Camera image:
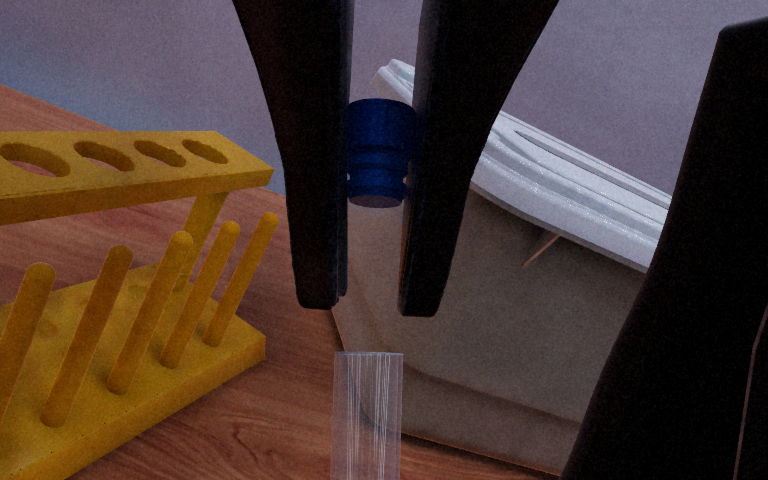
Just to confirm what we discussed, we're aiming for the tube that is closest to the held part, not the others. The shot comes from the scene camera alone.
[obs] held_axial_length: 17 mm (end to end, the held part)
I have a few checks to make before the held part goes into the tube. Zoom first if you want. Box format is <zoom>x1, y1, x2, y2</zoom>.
<zoom>110, 70, 520, 480</zoom>
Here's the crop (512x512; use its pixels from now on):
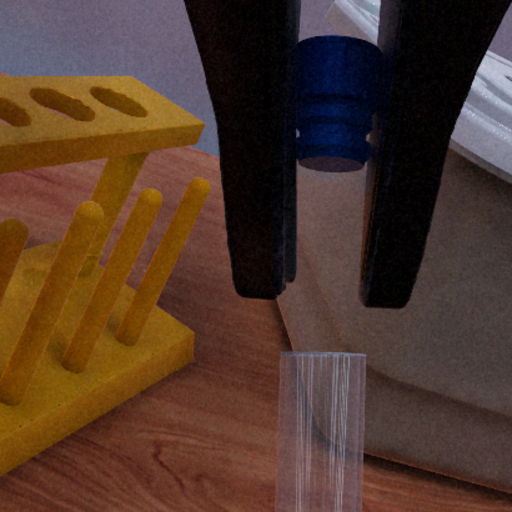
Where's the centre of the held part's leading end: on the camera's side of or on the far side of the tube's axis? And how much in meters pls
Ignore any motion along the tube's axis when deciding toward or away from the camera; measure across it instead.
Unclear from this view: probably between 0.014 m to the camera's side and 0.007 m to the far side. I'd look again from closer, or from another side.
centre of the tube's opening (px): [323, 353]
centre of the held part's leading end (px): [331, 164]
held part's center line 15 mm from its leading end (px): [337, 63]
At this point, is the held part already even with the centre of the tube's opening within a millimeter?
no
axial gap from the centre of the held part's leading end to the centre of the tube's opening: 0.026 m
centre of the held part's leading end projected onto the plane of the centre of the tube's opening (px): [325, 352]
